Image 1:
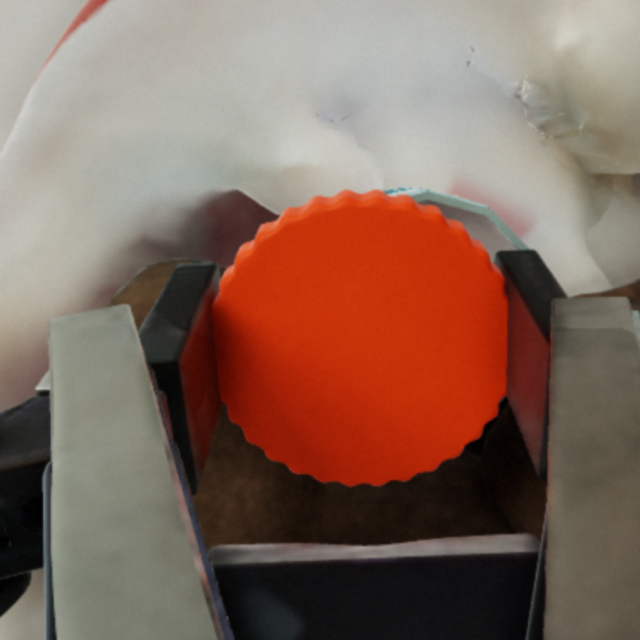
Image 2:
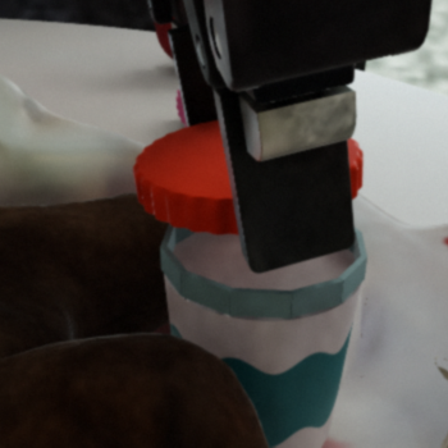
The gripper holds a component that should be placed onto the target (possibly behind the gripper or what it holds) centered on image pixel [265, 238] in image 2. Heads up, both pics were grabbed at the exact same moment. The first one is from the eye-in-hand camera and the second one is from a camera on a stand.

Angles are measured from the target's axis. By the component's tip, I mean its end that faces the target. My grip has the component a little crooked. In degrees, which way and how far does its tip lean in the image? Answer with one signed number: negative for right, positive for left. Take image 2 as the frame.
-5.5°

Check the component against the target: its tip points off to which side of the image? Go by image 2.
Right

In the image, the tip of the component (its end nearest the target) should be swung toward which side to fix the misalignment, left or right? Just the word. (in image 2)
left

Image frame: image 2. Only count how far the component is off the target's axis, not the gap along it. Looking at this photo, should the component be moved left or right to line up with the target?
It should be moved right.

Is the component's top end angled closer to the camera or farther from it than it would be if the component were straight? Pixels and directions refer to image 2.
It's angled closer to the camera.

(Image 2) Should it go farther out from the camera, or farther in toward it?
Farther in toward the camera, 11.1 mm.

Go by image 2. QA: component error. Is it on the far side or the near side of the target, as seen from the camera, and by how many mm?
Far side, 11.1 mm

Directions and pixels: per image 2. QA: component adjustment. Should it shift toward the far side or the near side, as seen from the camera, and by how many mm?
Near side, 11.1 mm
